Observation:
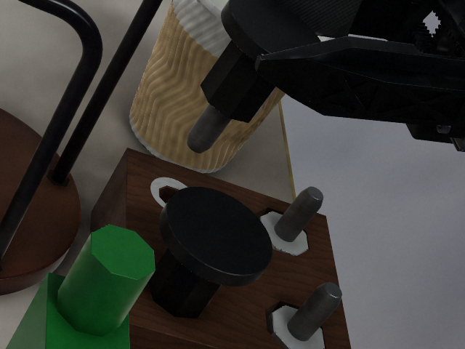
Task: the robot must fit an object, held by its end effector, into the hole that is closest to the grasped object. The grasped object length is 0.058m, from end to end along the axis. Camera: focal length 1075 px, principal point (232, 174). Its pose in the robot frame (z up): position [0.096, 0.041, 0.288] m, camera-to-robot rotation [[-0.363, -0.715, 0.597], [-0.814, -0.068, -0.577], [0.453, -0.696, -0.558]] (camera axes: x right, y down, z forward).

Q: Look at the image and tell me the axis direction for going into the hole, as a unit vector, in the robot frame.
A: [0.00, 0.00, -1.00]
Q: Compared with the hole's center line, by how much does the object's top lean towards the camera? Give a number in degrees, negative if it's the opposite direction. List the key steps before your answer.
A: If it were straight, the object would be seen about 56° from end-on
It's seen about 59° from end-on
Its top leans 59 - 56 = 3° further from the camera, so its lower end points nearer to the camera
Final answer: -3
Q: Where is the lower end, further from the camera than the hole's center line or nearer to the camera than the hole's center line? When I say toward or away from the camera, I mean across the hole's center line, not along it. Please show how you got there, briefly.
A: Lower end at (195, 146), hole at (174, 195)
Gap along the axis ≈ 27.3 mm
Pushed straight in, it lands at (164, 197)
Its miss has a component of 6.1 px nearer to the camera
Scale that way ≈ 1.54 px/mm
Offset = 6.1 / 1.54 = 4.0 mm
Final answer: nearer
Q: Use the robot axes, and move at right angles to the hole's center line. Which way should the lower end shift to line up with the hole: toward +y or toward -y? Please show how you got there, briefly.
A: Move to the right ≈ 2.9 mm, along [-0.66, -0.75, 0.00]
Move further from the camera ≈ 4.0 mm, along [0.75, -0.66, 0.00]
y: 2.9 × -0.75 + 4.0 × -0.66 = -4.8 mm
Final answer: -y
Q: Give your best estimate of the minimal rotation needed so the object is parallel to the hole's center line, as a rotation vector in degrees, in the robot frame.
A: [-4, 0, 0]
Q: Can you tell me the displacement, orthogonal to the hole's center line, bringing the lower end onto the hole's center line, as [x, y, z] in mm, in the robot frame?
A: [1.0, -4.8, 0.0]
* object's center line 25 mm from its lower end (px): (229, 98)
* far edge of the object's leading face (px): (197, 141)
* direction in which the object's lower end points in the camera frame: [-0.52, 0.68, 0.51]
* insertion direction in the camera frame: [-0.45, 0.70, 0.56]
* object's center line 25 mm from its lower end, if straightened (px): (225, 97)
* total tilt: 5 degrees
